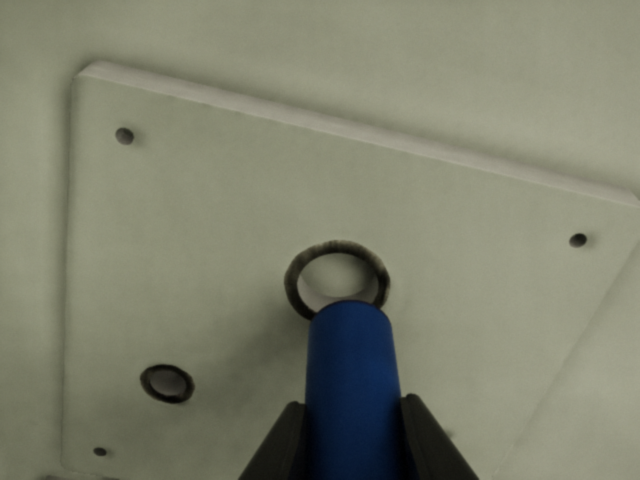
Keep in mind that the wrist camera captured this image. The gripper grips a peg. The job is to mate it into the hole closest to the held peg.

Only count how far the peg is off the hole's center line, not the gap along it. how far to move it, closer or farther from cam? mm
farther, 1.7 mm
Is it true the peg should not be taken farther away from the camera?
No
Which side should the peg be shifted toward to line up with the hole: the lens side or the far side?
the far side
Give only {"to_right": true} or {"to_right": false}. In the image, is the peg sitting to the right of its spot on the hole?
{"to_right": true}
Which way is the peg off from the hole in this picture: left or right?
right
